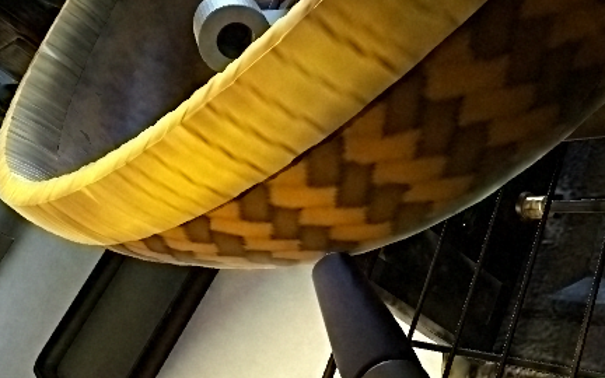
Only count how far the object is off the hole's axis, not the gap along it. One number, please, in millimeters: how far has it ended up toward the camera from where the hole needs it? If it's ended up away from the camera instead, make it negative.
-4 mm
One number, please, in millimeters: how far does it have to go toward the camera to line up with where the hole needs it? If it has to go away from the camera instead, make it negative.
+4 mm
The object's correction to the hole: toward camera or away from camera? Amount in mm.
Toward camera, 4 mm.
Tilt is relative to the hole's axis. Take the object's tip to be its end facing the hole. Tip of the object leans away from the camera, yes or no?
No
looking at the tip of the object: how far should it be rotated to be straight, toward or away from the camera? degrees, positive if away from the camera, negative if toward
+2°
